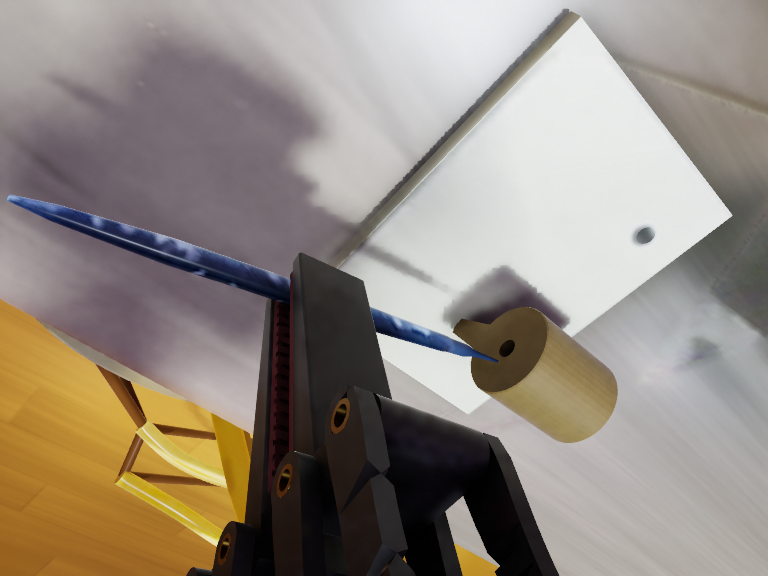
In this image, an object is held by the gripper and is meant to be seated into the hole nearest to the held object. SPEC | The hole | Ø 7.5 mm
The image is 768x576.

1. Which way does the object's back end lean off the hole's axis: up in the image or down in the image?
down
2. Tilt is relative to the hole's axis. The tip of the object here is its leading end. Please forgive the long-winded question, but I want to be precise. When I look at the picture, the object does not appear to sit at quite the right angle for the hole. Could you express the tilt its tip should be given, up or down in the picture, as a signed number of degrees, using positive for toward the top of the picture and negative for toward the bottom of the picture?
-13°
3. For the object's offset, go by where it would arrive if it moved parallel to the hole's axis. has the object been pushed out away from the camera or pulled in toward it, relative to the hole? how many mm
pulled in toward the camera, 3.0 mm
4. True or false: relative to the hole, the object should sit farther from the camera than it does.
True
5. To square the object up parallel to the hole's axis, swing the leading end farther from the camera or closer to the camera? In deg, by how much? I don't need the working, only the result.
closer, 7°
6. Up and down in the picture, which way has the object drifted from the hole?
Down
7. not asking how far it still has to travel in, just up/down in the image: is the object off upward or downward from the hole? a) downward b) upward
a
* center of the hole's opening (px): [507, 348]
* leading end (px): [497, 361]
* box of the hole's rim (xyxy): [499, 339, 514, 357]
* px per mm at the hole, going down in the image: 2.6
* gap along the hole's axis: 2.3 mm
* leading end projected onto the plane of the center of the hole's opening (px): [501, 364]
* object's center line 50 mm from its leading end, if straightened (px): [402, 292]
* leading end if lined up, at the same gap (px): [503, 345]
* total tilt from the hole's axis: 15°
